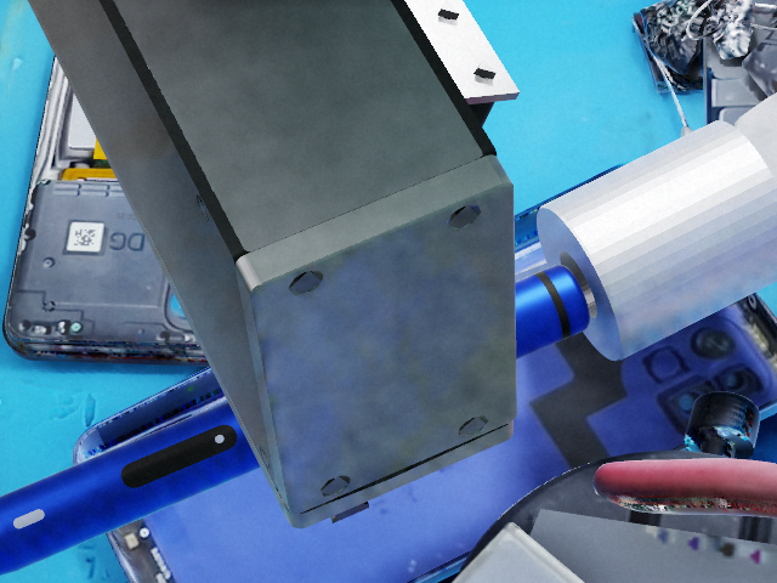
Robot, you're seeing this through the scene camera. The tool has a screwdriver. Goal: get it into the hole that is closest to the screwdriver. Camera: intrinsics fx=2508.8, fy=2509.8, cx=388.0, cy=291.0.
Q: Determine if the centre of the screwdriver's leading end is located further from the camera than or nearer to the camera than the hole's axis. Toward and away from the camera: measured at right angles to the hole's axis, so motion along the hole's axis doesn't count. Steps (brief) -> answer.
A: Leading end at [577, 294], hole at [578, 284]
Gap along the axis ≈ 3.2 mm
Pushed straight in, it lands at [589, 288]
Its miss has a component of 8.0 px nearer to the camera
Scale that way ≈ 1.08 px/mm
Offset = 8.0 / 1.08 = 7.4 mm
=> Nearer

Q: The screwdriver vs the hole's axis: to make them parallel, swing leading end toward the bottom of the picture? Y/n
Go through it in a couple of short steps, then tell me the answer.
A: Leading end at [577, 294]
50 mm back along its center line: [378, 378]
If it were straight, that would be at [383, 391]
The difference has a component of 13.9 px toward the top of the picture
At about 4.46 px/mm, that's 13.9 / 4.46 = 3.1 mm
Its tail end leans asin(3.1 / 50) = 4° that way, so its leading end points toward the bottom of the picture
=> No

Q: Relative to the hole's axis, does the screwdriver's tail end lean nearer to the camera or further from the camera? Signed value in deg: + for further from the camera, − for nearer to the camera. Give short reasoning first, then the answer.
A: Leading end at [577, 294]
50 mm back along its center line: [378, 378]
If it were straight, that would be at [383, 391]
The difference has a component of 0.6 px nearer to the camera
At about 0.72 px/mm, that's 0.6 / 0.72 = 0.8 mm
Its tail end leans asin(0.8 / 50) = 1° that way, so its leading end points further from the camera
=> -1
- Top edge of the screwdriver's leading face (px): [563, 262]
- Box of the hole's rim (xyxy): [559, 251, 596, 317]
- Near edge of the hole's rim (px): [586, 280]
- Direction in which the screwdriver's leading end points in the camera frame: [0.91, -0.37, 0.19]
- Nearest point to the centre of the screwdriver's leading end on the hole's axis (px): [566, 290]
